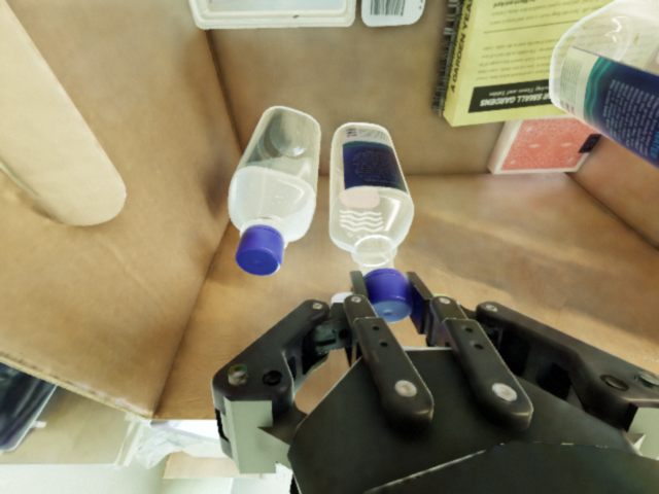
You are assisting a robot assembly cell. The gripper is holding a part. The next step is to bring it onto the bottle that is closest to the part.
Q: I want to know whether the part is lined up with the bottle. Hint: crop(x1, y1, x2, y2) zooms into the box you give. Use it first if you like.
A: crop(330, 230, 440, 340)
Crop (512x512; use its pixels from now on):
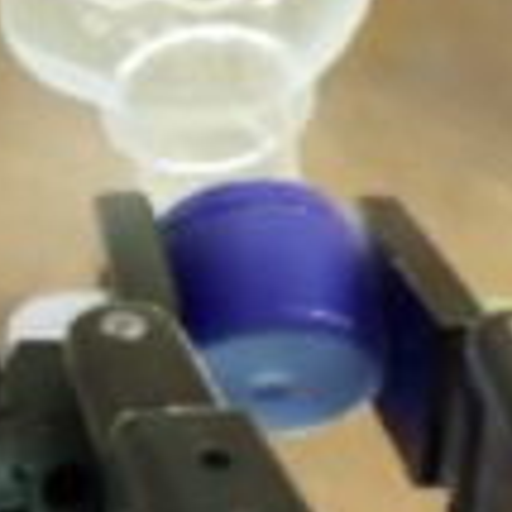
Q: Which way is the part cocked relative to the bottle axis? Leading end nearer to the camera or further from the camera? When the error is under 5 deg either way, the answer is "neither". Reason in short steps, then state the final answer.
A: If it were straight, the part would be seen about 55° from end-on
It's seen about 54° from end-on
Its back end leans 55 - 54 = 1° nearer to the camera, so its leading end points further from the camera
So: neither
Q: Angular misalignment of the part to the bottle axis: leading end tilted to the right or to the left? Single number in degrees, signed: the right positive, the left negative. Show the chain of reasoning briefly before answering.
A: Leading end at [247, 243]
20 mm back along its center line: [268, 373]
If it were straight, that would be at [268, 375]
The difference has a component of 0.1 px to the left
At about 8.23 px/mm, that's 0.1 / 8.23 = 0.0 mm
Its back end leans asin(0.0 / 20) = 0° that way
So: 0
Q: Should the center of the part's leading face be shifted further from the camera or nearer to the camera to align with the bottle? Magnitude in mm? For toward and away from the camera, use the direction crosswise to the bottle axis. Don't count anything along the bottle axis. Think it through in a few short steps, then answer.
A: Leading end at [247, 243], bottle at [220, 197]
Gap along the axis ≈ 13.3 mm
Pushed straight on, it lands at [235, 166]
Its miss has a component of 28.7 px nearer to the camera
Scale that way ≈ 4.28 px/mm
Offset = 28.7 / 4.28 = 6.7 mm
So: Further, 6.7 mm
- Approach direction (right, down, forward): [0.01, -0.73, 0.69]
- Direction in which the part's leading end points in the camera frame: [0.02, -0.71, 0.70]
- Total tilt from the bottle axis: 1 deg
